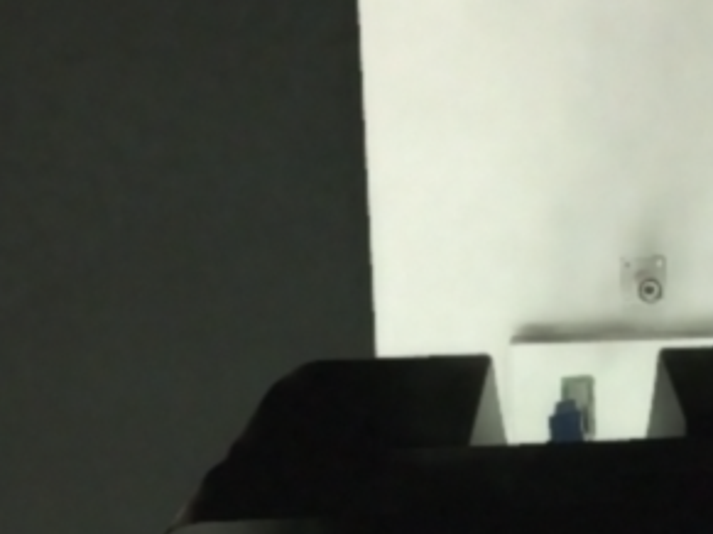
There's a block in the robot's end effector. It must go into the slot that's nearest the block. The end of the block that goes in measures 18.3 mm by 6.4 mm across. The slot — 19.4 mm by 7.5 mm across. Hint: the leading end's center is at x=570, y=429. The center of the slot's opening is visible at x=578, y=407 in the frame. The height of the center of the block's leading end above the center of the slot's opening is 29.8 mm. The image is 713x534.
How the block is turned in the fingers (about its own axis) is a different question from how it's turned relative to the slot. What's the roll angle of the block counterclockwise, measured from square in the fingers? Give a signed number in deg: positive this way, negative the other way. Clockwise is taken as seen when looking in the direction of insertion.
8.4
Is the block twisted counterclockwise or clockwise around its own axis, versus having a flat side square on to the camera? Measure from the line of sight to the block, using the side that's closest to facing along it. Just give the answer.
counterclockwise
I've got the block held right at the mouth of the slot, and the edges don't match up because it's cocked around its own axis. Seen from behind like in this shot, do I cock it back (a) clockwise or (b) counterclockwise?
a
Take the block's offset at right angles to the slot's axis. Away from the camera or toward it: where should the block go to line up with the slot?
Away from it
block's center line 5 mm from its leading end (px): x=570, y=437
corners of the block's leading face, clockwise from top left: x=554, y=402, x=575, y=398, x=585, y=455, x=565, y=458
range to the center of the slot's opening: 21.1 cm
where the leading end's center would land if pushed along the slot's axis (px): x=568, y=384
